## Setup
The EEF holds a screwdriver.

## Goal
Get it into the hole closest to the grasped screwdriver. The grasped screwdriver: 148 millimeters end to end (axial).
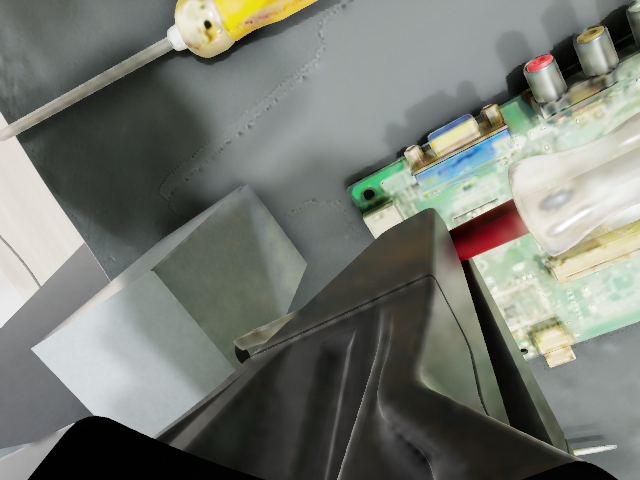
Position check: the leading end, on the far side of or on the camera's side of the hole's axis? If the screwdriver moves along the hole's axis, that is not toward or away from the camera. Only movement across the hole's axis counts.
Camera's side

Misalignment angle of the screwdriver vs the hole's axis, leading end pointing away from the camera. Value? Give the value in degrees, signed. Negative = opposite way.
+11.1

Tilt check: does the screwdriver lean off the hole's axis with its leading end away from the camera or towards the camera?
Away

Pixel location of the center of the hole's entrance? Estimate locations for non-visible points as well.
(242,354)

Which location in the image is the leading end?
(237,345)

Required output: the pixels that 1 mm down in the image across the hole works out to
4.2

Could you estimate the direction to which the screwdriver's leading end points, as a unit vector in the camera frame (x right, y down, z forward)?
[-0.75, 0.41, 0.52]

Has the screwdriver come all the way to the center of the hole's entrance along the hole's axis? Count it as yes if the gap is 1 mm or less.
No

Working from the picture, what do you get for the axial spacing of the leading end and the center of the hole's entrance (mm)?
6.0 mm

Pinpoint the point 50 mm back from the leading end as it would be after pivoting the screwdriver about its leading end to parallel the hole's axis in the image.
(440,238)

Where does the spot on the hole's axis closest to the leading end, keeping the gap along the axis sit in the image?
(261,344)

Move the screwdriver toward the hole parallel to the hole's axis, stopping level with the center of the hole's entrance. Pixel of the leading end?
(217,356)

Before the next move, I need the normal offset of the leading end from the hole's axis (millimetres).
9.5 mm
